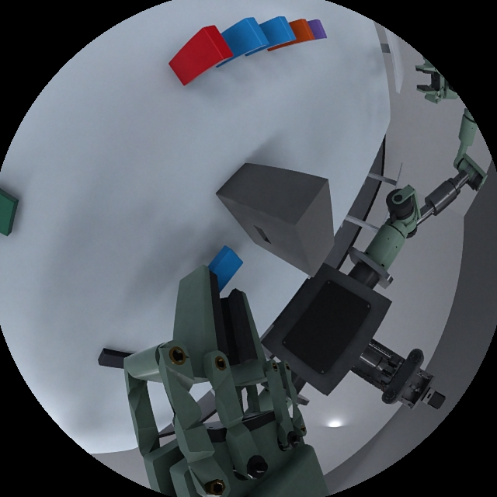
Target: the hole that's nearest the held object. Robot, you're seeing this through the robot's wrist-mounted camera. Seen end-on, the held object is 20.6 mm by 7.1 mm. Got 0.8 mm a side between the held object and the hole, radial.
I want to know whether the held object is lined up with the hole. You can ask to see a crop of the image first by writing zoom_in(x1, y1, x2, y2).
zoom_in(150, 170, 270, 290)
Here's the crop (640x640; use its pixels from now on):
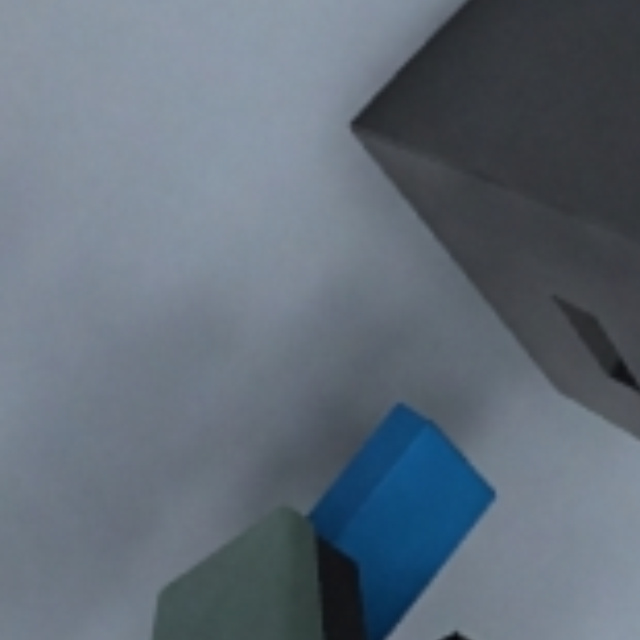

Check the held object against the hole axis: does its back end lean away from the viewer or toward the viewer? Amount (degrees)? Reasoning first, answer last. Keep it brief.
If it were straight, the held object would be seen about 86° from end-on
It's seen about 82° from end-on
Its back end leans 86 - 82 = 4° toward the viewer, so its leading end points away from the viewer
Answer: toward, 4 degrees

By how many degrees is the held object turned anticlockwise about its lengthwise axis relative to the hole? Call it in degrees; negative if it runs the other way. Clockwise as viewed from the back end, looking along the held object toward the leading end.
-1

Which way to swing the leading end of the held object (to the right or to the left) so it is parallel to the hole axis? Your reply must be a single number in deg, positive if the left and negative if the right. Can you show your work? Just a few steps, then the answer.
Leading end at [451, 449]
10 mm back along its center line: [404, 508]
If it were straight, that would be at [404, 508]
The difference has a component of 0.6 px to the right
At about 7.61 px/mm, that's 0.6 / 7.61 = 0.1 mm
Its back end leans asin(0.1 / 10) = 1° that way, so its leading end points to the left
Answer: -1

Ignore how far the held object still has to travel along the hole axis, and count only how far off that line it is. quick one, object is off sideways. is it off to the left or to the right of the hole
to the left

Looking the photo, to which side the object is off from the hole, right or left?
Left

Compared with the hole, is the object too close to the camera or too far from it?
Too close

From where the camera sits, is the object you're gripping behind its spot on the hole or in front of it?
In front
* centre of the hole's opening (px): [600, 347]
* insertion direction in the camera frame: [0.62, -0.77, 0.14]
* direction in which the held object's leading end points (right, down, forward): [0.60, -0.77, 0.21]
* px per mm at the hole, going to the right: 6.9
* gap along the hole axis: 25.3 mm
